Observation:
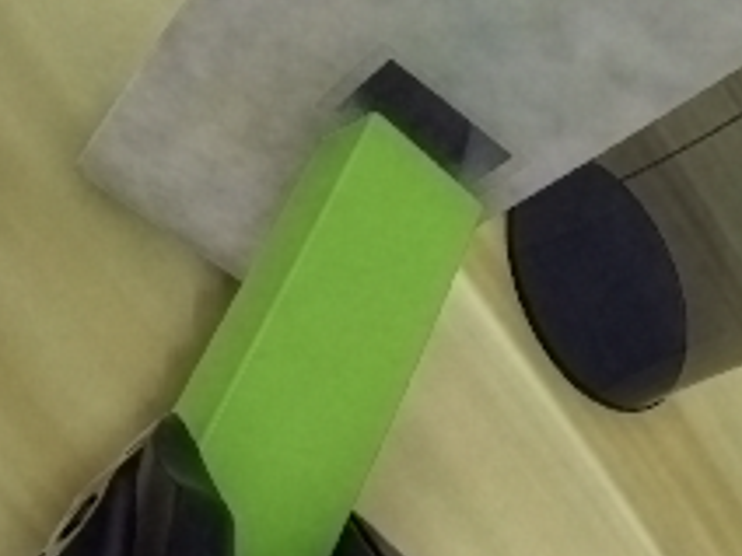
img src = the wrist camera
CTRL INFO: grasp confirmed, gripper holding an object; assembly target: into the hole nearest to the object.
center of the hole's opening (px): (423, 132)
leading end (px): (403, 170)
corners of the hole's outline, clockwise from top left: (333, 109), (390, 58), (514, 156), (450, 198)
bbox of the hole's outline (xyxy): [333, 58, 514, 198]
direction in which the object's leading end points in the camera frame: [0.43, -0.81, 0.40]
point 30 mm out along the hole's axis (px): (369, 285)
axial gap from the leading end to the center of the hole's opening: 4 mm
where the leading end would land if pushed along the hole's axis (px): (410, 150)
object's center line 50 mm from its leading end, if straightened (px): (297, 459)
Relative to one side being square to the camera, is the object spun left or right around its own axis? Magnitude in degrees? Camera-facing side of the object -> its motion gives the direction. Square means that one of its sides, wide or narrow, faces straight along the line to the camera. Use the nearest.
right, 27°
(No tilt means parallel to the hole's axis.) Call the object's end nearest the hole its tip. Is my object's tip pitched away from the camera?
No.
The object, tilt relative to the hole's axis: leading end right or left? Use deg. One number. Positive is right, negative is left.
5
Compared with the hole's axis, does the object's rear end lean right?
no
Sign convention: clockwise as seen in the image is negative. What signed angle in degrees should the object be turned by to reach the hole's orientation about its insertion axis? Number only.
6
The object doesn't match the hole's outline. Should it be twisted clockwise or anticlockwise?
anticlockwise
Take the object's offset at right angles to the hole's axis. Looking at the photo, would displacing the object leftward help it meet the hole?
No
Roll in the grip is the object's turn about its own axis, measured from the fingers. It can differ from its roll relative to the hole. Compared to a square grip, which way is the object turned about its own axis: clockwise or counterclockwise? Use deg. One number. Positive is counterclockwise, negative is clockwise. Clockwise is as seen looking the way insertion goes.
-2
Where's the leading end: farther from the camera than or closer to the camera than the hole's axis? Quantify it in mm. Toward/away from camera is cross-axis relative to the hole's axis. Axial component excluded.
farther, 5 mm
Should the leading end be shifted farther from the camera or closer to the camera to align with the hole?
closer
